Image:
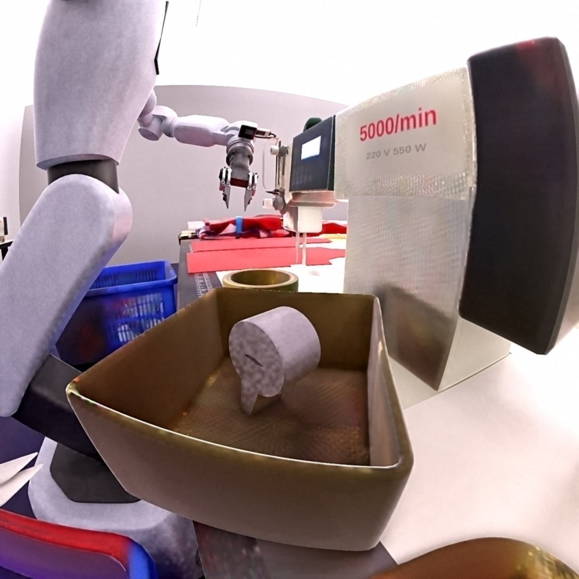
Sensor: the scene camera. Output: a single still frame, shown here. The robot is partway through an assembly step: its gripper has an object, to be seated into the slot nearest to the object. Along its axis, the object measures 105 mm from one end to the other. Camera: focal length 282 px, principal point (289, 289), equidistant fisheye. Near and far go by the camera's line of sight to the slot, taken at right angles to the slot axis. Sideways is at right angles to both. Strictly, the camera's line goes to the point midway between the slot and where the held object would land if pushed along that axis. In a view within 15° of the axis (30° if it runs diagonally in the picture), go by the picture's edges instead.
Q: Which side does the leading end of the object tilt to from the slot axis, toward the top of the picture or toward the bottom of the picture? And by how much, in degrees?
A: 10 degrees up
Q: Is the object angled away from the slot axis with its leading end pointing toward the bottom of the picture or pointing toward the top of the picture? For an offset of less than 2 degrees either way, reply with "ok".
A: Up
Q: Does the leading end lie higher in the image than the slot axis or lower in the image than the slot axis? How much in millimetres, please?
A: 2 mm lower
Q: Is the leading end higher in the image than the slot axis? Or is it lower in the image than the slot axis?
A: Lower
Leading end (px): (40, 458)
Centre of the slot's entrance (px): (253, 360)
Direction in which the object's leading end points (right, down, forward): [0.56, -0.35, 0.75]
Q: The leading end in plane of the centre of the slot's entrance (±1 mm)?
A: No
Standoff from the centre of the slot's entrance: 105 mm
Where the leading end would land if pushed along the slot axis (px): (253, 366)
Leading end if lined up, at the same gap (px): (35, 452)
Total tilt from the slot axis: 10 degrees
